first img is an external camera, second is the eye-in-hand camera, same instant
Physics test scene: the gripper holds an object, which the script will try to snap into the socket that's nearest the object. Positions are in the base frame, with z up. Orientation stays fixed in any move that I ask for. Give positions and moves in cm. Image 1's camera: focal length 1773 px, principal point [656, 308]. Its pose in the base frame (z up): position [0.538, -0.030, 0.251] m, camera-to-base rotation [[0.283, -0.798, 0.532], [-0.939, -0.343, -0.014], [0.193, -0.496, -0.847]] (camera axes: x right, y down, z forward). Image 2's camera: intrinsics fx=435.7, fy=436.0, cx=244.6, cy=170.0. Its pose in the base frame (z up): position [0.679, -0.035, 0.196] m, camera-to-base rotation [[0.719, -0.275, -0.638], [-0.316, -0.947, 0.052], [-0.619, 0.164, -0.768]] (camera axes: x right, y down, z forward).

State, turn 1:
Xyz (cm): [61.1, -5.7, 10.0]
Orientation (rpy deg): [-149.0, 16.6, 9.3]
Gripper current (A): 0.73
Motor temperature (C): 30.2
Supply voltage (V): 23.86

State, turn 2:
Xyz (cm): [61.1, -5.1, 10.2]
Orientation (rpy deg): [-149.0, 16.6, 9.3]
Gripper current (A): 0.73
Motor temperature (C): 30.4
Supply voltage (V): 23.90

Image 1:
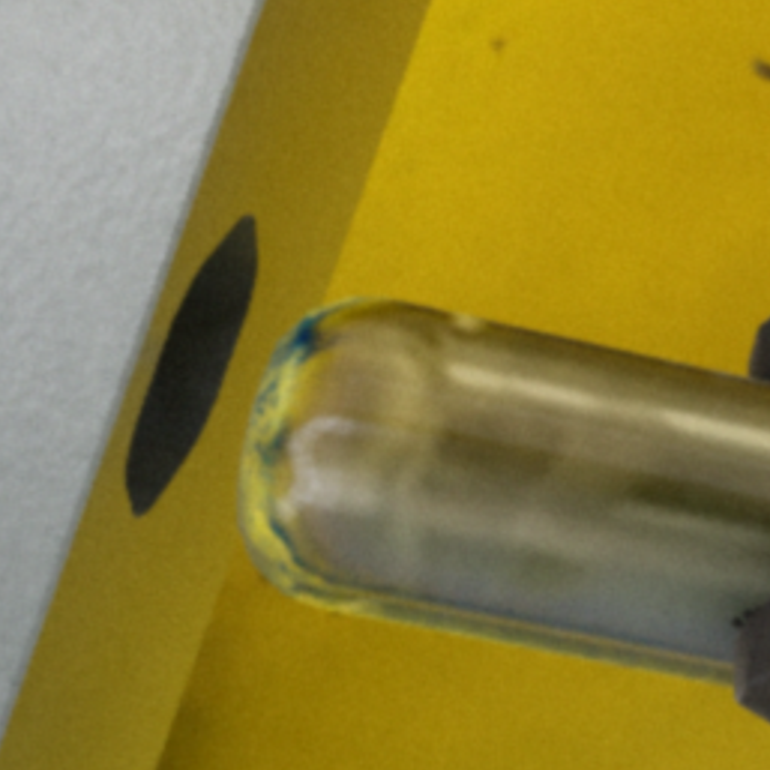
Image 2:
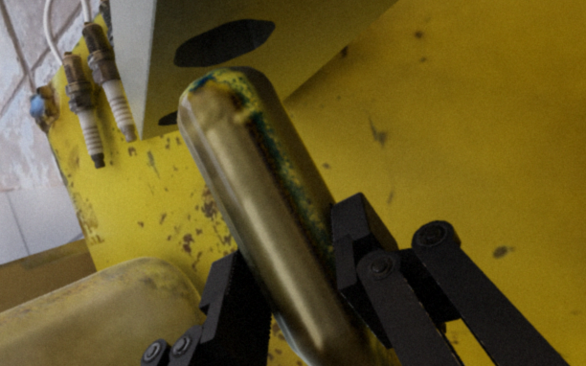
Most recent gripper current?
0.73 A

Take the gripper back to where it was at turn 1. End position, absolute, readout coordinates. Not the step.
[61.1, -5.7, 10.0]

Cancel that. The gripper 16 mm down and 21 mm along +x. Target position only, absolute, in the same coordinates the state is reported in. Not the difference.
[63.2, -5.1, 8.6]
